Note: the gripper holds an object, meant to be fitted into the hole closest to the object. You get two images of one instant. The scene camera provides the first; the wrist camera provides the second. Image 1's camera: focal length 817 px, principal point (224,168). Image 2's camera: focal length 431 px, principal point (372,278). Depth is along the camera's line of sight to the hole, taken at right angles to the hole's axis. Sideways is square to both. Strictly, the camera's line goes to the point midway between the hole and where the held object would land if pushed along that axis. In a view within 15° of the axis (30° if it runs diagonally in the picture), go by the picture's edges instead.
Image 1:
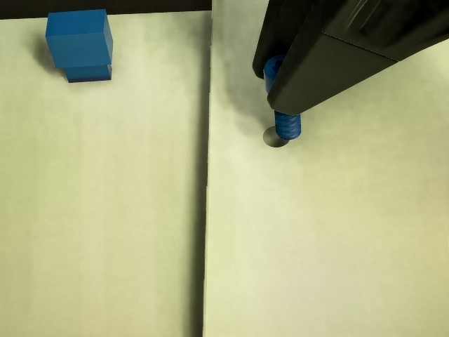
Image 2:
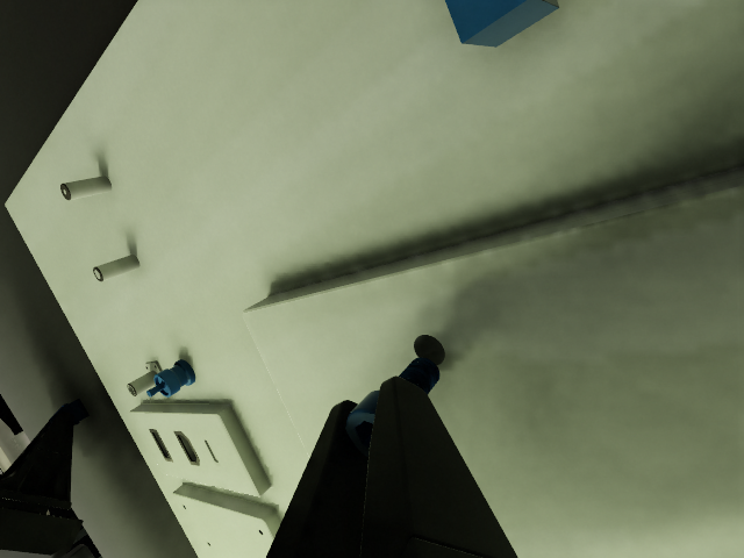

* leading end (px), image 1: (288,131)
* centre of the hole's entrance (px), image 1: (276,136)
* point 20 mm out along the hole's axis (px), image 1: (275,96)
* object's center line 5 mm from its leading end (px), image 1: (287,120)
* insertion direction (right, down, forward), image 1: [0.07, 0.59, 0.80]
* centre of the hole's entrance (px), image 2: (428,350)
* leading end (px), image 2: (425,370)
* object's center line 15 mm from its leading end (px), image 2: (399,401)
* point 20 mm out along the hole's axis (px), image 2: (389,392)
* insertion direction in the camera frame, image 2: [0.56, -0.37, 0.75]
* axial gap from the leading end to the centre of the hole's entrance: 0.0035 m
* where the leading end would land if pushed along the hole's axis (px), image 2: (431,363)
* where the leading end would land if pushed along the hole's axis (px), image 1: (288,137)
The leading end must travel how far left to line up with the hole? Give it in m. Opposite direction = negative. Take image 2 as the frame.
0.0028
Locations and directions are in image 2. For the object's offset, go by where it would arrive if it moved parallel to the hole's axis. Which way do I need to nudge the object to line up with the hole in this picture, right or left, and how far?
Left, 2.8 mm
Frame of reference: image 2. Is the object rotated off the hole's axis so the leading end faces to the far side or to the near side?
far side
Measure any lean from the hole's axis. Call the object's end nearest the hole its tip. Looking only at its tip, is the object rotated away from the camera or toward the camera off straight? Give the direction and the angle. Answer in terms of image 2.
Away from the camera, 5°
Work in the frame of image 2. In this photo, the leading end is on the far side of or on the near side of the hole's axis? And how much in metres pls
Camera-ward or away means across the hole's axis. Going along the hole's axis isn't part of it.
0.0029 m to the far side
